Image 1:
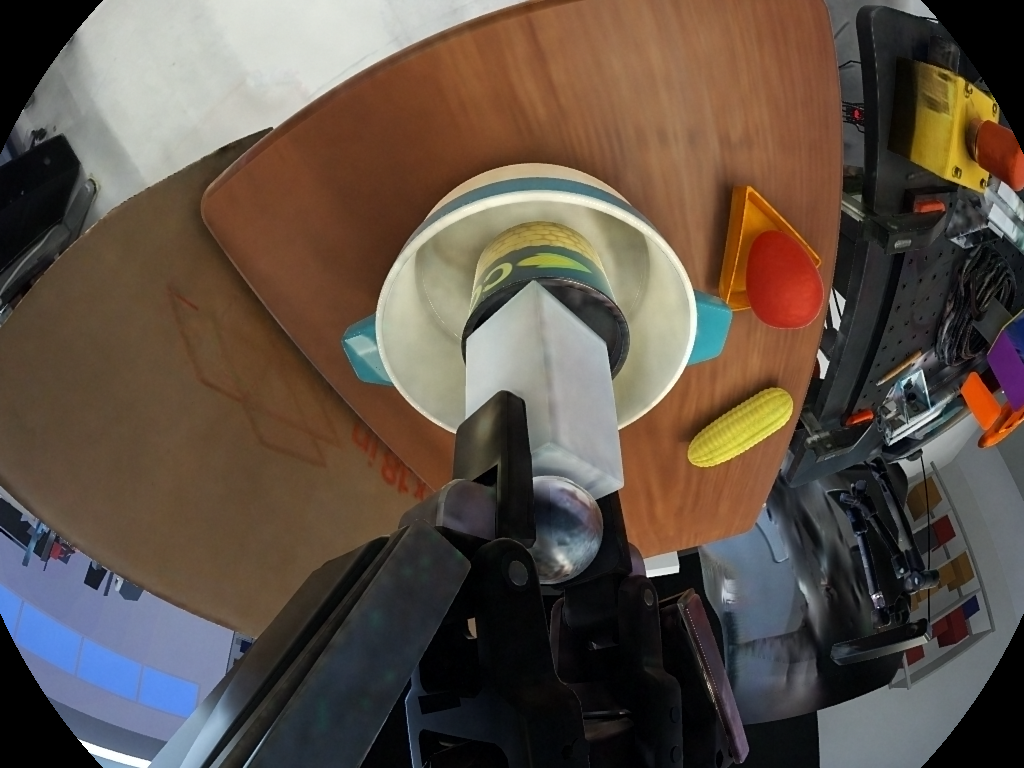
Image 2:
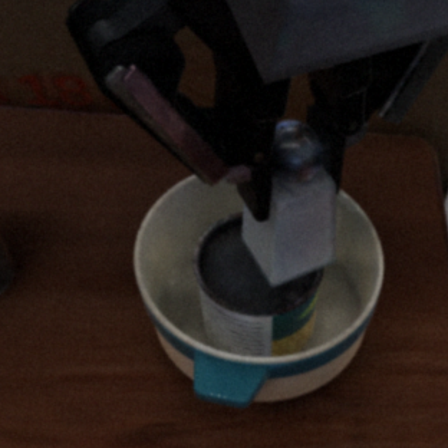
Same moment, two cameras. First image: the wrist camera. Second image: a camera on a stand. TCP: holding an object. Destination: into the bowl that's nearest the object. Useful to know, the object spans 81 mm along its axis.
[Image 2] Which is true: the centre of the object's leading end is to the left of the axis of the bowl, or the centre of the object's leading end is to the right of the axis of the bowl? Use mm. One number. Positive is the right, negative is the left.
+12.7
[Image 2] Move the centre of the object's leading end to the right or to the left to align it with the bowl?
Left
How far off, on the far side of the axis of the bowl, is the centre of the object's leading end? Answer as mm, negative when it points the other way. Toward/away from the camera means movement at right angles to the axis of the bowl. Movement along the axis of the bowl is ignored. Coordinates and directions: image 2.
-2.9
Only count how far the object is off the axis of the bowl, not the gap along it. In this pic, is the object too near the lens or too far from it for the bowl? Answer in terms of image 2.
Too near
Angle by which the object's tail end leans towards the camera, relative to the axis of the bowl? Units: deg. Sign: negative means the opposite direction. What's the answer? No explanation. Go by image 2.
0
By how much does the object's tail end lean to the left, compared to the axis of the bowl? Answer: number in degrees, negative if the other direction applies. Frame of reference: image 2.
+1
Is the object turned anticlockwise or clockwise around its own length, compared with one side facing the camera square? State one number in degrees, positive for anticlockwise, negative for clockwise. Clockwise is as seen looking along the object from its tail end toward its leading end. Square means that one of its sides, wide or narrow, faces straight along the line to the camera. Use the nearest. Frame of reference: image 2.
+29
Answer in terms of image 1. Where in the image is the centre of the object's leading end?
(537, 339)
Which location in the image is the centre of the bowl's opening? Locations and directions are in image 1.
(538, 355)
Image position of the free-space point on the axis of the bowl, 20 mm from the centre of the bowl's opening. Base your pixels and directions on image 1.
(540, 393)
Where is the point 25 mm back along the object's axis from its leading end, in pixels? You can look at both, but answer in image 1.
(540, 393)
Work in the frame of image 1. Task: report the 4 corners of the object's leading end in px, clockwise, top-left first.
(465, 338), (533, 277), (607, 342), (539, 389)
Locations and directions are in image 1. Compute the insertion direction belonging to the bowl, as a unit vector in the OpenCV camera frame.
[0.01, -0.71, 0.70]
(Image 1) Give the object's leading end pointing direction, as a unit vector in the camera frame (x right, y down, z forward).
[0.01, -0.72, 0.69]
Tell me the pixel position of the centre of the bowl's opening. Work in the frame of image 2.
(263, 253)
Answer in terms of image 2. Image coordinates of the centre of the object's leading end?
(289, 251)
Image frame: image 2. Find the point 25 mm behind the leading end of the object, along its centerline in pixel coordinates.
(290, 219)
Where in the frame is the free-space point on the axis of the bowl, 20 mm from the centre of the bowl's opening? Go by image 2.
(263, 228)
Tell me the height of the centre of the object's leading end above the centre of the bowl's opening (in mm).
6.9 mm
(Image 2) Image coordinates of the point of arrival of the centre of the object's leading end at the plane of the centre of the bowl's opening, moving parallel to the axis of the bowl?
(288, 259)
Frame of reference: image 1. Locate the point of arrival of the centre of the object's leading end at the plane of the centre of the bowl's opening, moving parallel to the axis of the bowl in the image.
(536, 327)
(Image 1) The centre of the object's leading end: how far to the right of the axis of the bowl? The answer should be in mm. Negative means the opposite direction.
-0.1
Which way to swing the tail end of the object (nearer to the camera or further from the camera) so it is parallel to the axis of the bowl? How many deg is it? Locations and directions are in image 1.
Nearer, 1 deg
